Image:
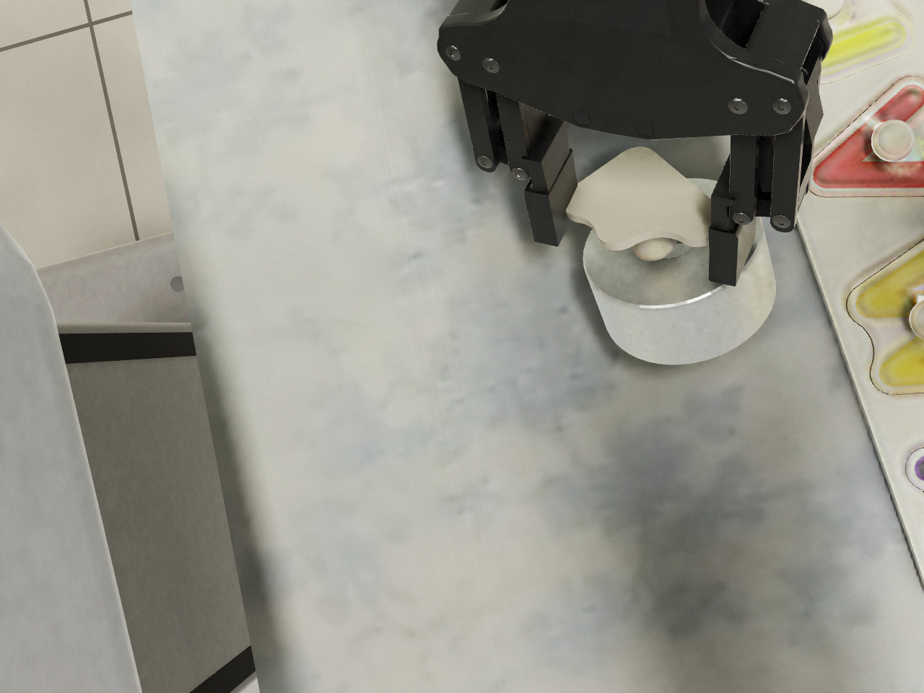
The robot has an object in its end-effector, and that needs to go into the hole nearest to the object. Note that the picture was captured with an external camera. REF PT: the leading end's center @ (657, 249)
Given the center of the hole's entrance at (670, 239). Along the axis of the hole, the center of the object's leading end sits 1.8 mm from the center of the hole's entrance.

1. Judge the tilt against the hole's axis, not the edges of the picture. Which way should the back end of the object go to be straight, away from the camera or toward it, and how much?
Away from the camera, 3 degrees.
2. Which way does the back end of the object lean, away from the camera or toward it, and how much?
Toward the camera, 3 degrees.
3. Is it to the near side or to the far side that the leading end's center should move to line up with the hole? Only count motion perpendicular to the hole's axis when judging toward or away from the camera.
Far side
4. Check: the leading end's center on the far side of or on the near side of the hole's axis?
Near side
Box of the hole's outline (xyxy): [643, 220, 697, 258]
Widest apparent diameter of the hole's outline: 55 px
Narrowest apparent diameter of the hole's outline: 36 px
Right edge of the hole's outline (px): (696, 231)
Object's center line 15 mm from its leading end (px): (643, 213)
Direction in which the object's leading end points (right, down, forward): [0.38, 0.58, 0.72]
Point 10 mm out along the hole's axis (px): (662, 213)
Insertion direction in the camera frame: [0.33, 0.64, 0.69]
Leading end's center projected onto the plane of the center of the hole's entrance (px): (659, 253)
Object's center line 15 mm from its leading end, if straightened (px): (645, 210)
